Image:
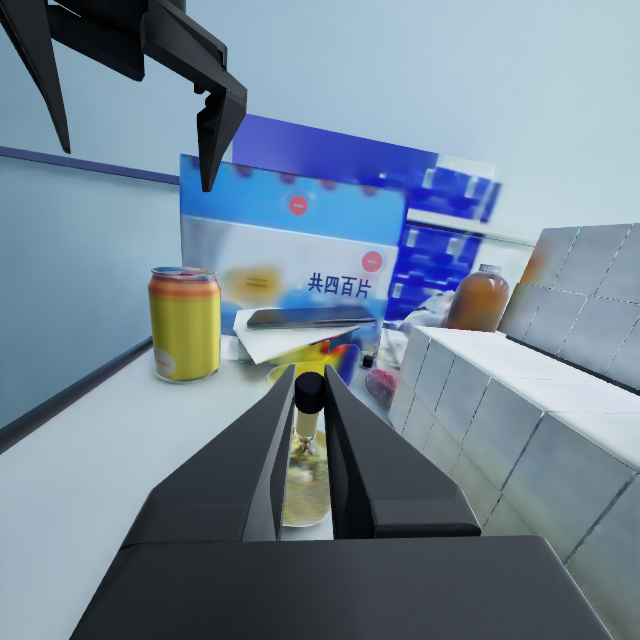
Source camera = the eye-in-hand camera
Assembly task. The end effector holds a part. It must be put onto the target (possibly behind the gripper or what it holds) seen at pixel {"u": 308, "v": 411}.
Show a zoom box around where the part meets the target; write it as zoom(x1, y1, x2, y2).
zoom(250, 350, 350, 450)
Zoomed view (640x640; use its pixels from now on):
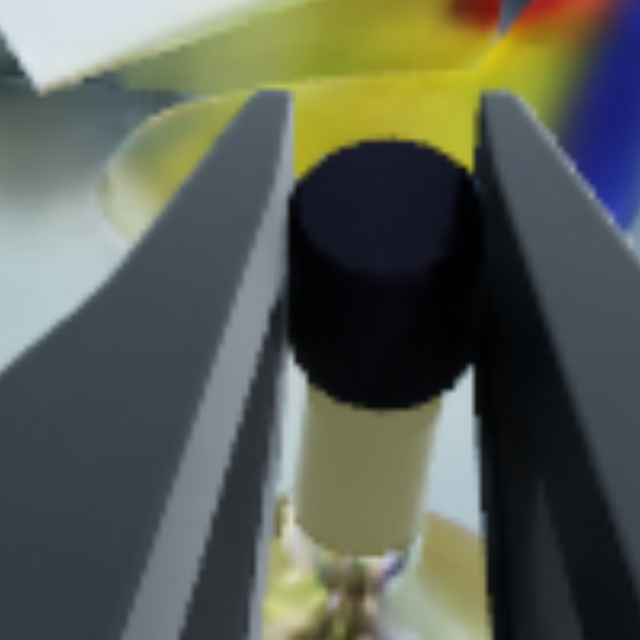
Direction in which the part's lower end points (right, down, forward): [-0.04, 0.86, 0.51]
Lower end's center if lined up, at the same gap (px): (389, 291)
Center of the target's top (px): (374, 390)
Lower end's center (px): (385, 331)
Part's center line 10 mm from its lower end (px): (387, 240)
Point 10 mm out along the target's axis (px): (389, 288)
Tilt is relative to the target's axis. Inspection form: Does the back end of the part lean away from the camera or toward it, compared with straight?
The back end leans 13° toward the camera.
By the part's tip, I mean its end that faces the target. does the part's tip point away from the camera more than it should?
yes
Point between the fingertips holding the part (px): (385, 149)
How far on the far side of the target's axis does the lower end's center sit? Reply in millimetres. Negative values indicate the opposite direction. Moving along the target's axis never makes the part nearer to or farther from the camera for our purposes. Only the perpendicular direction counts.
-5.0
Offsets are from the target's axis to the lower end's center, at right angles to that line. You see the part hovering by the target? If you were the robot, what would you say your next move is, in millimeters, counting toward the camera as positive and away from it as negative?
-5.0 mm
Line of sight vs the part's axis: 39°
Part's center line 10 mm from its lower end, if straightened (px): (401, 220)
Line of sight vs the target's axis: 51°
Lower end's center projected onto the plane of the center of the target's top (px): (370, 433)
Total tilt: 14°
